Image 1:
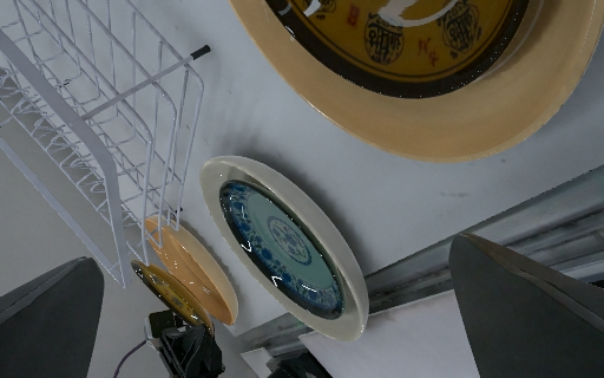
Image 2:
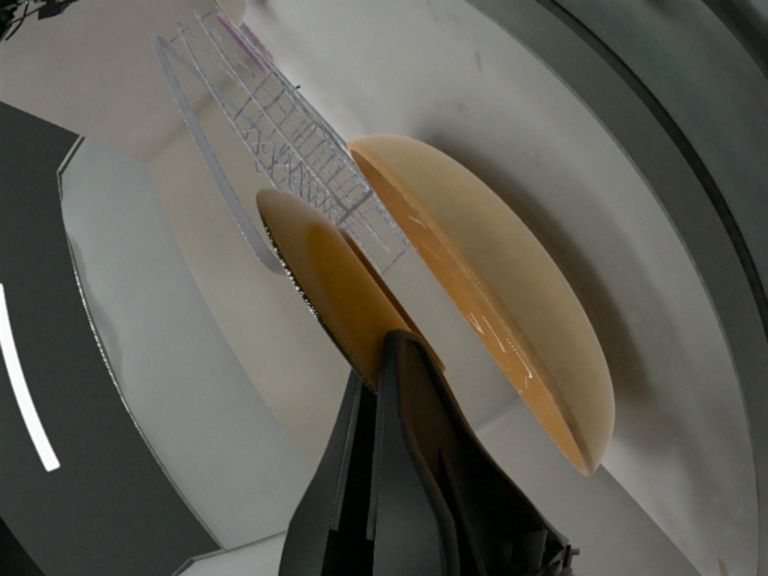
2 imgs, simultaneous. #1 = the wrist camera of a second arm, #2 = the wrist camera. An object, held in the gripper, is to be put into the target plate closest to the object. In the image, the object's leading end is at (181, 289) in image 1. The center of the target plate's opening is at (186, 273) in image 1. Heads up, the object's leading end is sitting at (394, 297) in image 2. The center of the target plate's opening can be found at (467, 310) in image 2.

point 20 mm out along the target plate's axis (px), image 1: (175, 282)
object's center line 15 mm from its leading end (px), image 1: (173, 297)
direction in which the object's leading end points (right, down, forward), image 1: [0.62, -0.67, 0.42]
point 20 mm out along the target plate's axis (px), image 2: (435, 333)
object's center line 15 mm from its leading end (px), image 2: (368, 316)
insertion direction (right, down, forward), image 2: [0.80, -0.59, -0.11]
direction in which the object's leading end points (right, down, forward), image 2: [0.81, -0.59, 0.00]
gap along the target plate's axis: 25 mm
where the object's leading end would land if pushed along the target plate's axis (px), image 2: (436, 266)
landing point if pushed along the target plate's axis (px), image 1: (195, 277)
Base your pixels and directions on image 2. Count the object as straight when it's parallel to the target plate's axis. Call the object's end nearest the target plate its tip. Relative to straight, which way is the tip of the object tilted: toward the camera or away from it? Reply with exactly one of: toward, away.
away
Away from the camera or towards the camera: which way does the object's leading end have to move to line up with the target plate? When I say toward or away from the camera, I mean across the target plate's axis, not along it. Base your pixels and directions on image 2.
away
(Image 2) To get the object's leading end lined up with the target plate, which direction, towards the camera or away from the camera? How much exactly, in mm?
15 mm away
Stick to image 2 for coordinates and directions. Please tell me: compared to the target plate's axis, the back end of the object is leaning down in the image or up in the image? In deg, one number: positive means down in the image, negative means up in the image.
1
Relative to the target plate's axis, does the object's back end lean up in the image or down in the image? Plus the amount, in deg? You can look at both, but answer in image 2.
1° down
